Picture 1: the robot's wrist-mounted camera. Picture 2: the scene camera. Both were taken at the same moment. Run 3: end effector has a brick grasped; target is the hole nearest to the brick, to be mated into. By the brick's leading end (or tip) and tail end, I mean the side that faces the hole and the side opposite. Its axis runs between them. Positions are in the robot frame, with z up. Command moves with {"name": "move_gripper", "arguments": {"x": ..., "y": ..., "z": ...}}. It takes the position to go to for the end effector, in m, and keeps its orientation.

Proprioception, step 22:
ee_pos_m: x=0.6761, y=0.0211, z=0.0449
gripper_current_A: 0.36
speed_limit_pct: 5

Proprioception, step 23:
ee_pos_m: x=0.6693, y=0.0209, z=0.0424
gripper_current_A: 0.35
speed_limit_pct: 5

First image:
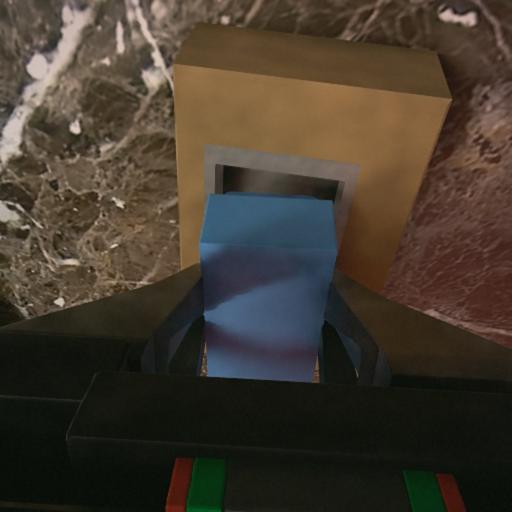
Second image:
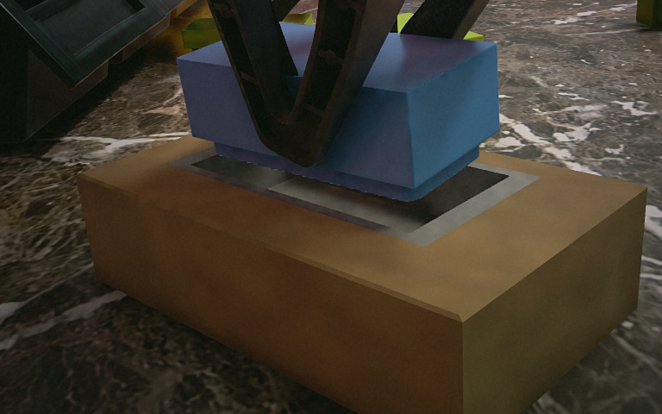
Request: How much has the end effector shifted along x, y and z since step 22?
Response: x=-0.0068, y=-0.0002, z=-0.0025
